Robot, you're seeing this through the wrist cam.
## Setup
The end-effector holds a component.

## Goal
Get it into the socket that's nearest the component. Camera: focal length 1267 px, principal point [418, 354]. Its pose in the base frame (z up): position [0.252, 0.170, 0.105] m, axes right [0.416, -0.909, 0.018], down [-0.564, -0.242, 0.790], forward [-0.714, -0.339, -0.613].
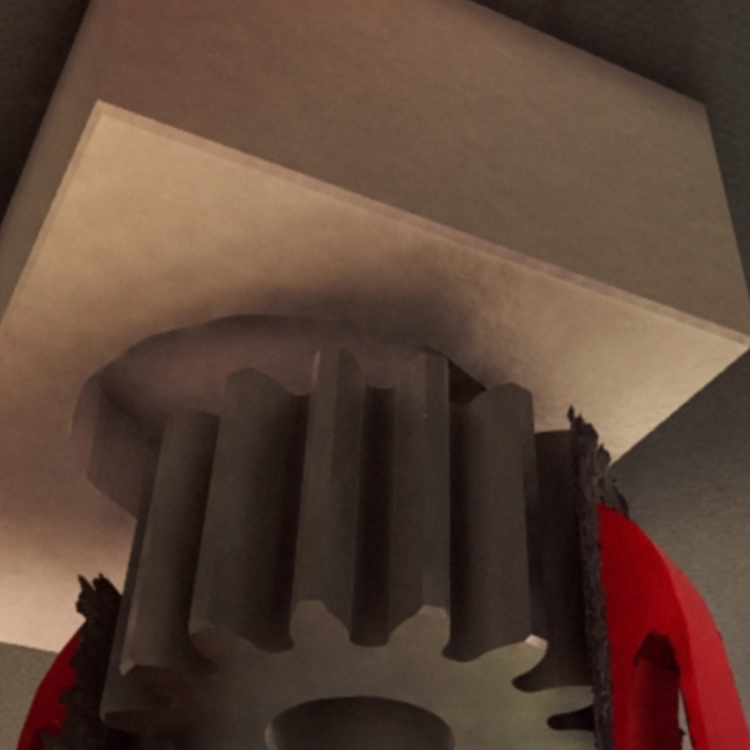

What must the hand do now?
Tilt the component's back end 2° right and 5° to the far side, pivoting on its leading end. Move the component 8.1 mm left and 4.4 mm to the far side. Then guide it straight in.
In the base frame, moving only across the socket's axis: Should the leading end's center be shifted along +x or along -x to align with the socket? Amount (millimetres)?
-x, 7.0 mm
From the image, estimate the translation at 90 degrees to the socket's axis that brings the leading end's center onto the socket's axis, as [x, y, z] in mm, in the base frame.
[-7.0, 6.0, 0.0]
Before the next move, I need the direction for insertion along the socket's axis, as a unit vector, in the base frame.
[0.00, 0.00, -1.00]
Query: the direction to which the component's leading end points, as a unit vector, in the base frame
[-0.06, -0.06, -1.00]
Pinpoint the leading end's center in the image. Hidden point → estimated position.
[371, 495]
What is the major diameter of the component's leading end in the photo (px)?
445 px
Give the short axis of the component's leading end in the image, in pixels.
265 px
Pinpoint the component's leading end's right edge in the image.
[591, 506]
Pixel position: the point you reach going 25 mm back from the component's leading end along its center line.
[360, 740]
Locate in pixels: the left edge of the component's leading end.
[148, 483]
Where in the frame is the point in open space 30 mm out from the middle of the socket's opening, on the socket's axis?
[275, 738]
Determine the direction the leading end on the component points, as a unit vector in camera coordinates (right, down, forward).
[0.01, -0.73, 0.68]
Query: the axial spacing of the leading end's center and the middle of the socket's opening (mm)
7.7 mm
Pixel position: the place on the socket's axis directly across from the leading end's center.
[287, 516]
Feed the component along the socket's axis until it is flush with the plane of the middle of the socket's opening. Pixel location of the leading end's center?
[371, 429]
